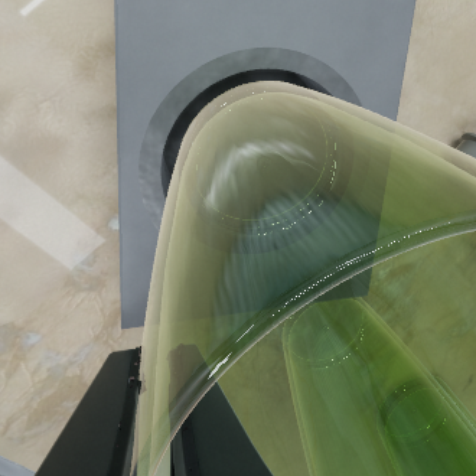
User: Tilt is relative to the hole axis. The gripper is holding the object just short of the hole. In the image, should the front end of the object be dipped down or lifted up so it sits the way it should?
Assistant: down
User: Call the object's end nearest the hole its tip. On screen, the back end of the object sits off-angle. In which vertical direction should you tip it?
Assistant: Up
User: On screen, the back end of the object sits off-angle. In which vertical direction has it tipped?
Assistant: Down
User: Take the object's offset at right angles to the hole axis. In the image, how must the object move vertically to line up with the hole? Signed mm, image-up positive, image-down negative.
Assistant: -5 mm
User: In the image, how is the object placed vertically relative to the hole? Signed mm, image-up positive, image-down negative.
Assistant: +5 mm
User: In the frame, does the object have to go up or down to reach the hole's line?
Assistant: It has to go down in the frame.
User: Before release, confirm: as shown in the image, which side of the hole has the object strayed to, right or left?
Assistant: Left
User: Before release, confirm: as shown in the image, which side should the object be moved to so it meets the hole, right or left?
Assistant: Right
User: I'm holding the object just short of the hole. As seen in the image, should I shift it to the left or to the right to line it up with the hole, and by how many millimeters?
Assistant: To the right, 2 mm
